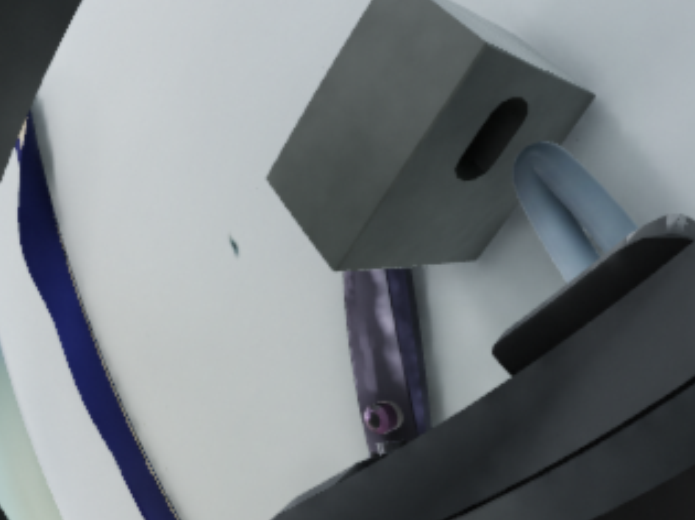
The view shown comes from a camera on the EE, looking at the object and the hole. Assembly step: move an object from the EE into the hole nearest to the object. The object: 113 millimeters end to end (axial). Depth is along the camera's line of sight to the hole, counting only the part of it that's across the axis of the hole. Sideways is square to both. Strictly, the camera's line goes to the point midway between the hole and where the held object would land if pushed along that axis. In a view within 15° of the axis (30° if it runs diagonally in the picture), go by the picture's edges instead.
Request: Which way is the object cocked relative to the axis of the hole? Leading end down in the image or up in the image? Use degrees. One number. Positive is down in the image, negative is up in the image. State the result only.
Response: -12
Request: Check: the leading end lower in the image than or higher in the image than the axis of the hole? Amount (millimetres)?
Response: higher, 3.4 mm
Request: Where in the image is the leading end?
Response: (525, 149)
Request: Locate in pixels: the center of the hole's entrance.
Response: (492, 140)
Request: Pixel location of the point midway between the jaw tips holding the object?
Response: (680, 354)
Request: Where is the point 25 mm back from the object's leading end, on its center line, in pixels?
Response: (588, 236)
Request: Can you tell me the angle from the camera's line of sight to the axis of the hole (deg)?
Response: 62°
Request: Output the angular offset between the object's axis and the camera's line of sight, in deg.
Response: 66°
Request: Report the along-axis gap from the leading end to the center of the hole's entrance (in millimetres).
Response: 7.8 mm
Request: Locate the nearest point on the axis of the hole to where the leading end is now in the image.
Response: (515, 160)
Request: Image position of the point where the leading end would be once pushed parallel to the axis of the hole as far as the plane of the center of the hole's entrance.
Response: (502, 129)
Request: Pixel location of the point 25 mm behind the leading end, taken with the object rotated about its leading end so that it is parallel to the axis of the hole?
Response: (606, 218)
